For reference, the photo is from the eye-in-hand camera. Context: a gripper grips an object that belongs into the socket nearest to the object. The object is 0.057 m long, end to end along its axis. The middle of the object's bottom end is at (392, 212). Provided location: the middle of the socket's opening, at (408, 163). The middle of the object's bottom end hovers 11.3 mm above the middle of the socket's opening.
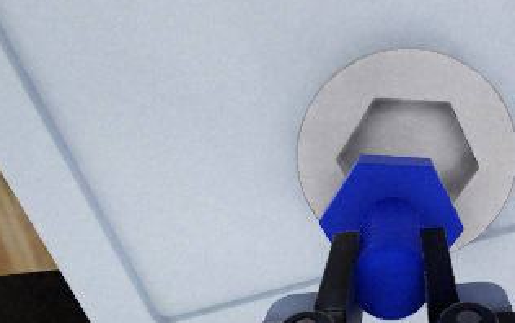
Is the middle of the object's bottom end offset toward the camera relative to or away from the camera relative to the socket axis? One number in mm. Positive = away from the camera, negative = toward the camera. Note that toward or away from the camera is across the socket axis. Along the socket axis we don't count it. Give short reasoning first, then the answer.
Leading end at (392, 212), socket at (408, 163)
Gap along the axis ≈ 11.3 mm
Pushed straight in, it lands at (392, 202)
Its miss has a component of 37.8 px away from the camera
Scale that way ≈ 2.34 px/mm
Offset = 37.8 / 2.34 = 16.2 mm
Answer: 16.2
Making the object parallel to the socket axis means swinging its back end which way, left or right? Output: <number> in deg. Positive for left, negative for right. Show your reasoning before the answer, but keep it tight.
Leading end at (392, 212)
50 mm back along its center line: (392, 278)
If it were straight, that would be at (392, 279)
The difference has a component of 0.3 px right
At about 3.62 px/mm, that's 0.3 / 3.62 = 0.1 mm
Its back end leans asin(0.1 / 50) = 0° that way
Answer: 0
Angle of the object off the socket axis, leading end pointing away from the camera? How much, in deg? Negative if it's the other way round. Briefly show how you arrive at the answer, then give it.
If it were straight, the object would be seen about 22° from end-on
It's seen about 21° from end-on
Its back end leans 22 - 21 = 1° toward the camera, so its leading end points away from the camera
Answer: 1
